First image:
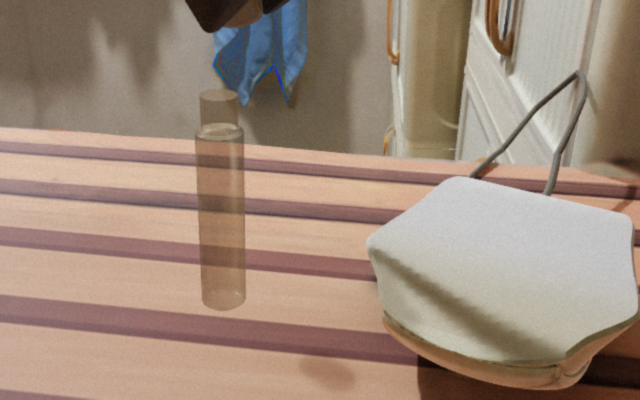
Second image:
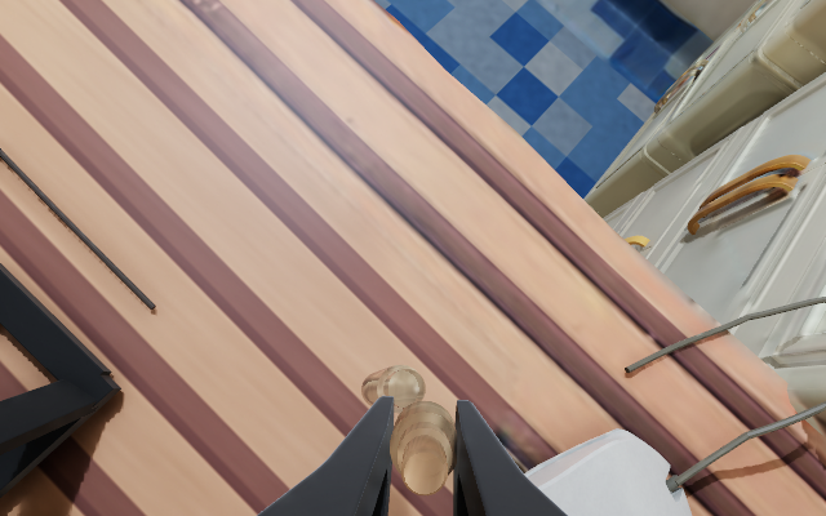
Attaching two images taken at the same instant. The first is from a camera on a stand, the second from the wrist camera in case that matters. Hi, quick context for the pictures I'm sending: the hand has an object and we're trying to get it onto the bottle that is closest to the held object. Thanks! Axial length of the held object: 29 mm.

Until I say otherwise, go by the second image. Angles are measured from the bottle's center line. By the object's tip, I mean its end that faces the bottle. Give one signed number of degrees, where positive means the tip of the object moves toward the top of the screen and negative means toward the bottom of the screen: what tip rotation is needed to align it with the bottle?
-9
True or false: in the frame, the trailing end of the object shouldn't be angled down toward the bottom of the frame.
True
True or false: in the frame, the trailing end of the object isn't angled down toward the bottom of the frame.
False
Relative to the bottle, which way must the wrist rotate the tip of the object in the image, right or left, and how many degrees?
Left, 11 degrees
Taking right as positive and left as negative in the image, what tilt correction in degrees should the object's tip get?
-11°
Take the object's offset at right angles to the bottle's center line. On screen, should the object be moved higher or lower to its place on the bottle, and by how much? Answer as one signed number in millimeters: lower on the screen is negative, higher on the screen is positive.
+10 mm
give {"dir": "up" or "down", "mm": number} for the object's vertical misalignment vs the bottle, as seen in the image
{"dir": "down", "mm": 10}
